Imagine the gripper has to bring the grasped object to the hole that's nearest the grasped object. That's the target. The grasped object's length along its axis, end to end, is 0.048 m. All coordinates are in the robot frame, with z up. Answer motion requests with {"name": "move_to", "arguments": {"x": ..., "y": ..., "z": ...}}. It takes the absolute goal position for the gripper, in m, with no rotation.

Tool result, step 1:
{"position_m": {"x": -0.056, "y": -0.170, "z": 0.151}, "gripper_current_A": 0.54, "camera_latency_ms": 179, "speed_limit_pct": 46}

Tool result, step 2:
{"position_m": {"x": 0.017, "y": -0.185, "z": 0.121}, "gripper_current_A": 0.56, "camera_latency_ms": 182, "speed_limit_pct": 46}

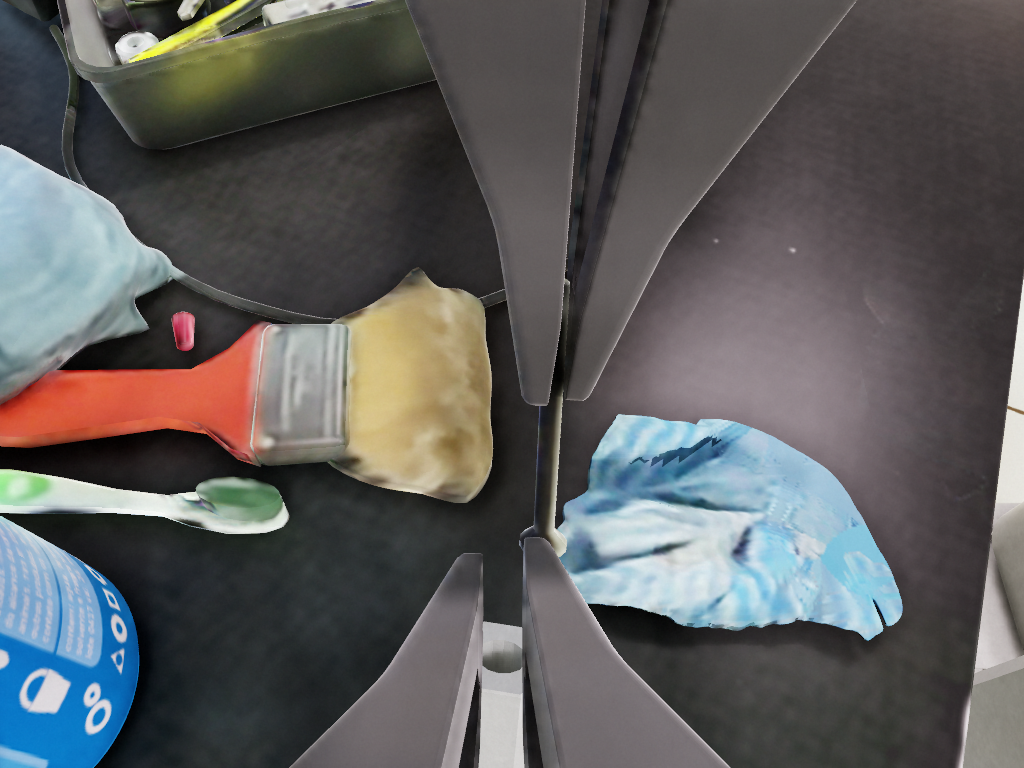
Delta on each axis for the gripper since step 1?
{"x": 0.073, "y": -0.015, "z": -0.030}
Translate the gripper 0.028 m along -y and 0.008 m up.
{"name": "move_to", "arguments": {"x": 0.017, "y": -0.213, "z": 0.129}}
